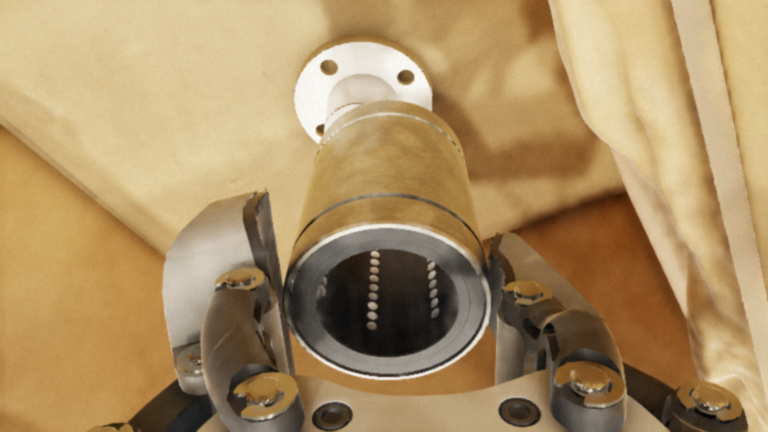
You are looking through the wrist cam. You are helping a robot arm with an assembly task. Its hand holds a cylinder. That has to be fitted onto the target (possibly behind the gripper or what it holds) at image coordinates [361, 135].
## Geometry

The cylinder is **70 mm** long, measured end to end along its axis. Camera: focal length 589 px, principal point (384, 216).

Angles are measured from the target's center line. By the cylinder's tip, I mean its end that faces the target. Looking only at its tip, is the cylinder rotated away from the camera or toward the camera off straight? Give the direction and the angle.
Away from the camera, 10.7°
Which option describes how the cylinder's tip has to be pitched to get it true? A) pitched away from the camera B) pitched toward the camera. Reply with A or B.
B
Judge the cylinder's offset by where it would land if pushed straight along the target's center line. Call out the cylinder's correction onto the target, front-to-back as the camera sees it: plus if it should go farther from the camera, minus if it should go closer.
+2.5 mm
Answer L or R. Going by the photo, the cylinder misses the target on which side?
R
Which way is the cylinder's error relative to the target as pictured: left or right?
Right
